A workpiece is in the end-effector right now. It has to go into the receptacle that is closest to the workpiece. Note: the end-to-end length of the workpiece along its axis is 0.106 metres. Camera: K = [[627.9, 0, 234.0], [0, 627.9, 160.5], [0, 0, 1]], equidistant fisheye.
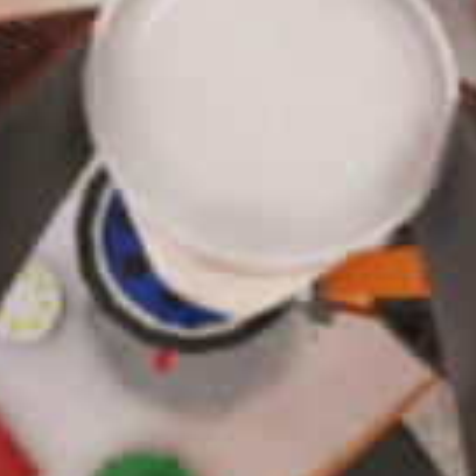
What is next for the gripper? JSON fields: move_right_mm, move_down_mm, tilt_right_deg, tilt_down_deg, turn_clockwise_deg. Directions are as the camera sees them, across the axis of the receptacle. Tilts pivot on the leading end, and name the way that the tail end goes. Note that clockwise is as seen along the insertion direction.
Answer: {"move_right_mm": -13.0, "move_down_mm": 3.9, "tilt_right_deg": 0, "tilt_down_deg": 0, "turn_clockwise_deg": 0}

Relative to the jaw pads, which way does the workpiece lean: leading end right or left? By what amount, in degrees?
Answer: 0°

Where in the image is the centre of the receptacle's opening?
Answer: (193, 233)

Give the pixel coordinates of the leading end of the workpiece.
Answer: (235, 218)

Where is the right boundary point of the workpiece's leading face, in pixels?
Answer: (329, 219)

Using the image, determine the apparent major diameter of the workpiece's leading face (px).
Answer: 191 px

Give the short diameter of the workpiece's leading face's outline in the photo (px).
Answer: 184 px

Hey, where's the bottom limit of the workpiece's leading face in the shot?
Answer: (235, 314)

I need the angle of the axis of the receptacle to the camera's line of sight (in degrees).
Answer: 11°

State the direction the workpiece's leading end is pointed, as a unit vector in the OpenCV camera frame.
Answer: [-0.06, 0.31, 0.95]

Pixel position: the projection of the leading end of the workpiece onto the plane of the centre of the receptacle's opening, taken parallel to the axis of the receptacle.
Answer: (233, 222)

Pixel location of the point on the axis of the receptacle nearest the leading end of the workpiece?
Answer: (193, 229)
